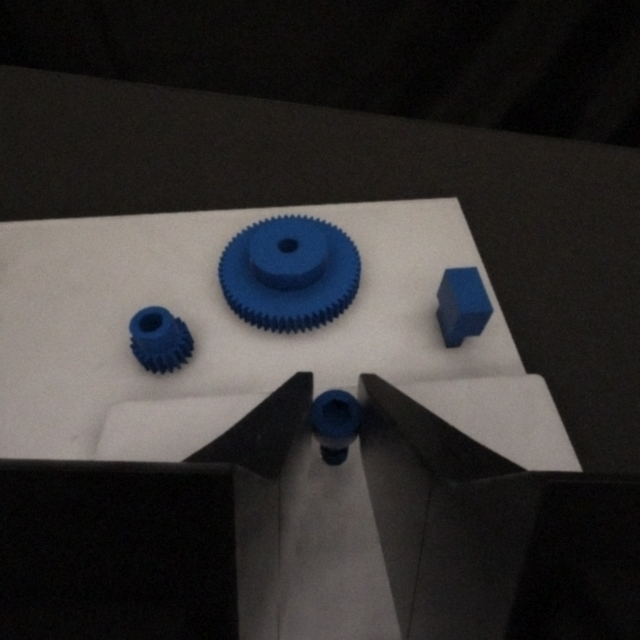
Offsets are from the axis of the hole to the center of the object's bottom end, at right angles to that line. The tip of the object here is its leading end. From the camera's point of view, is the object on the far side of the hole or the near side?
The near side
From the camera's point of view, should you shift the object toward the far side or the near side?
The far side
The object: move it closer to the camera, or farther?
Farther
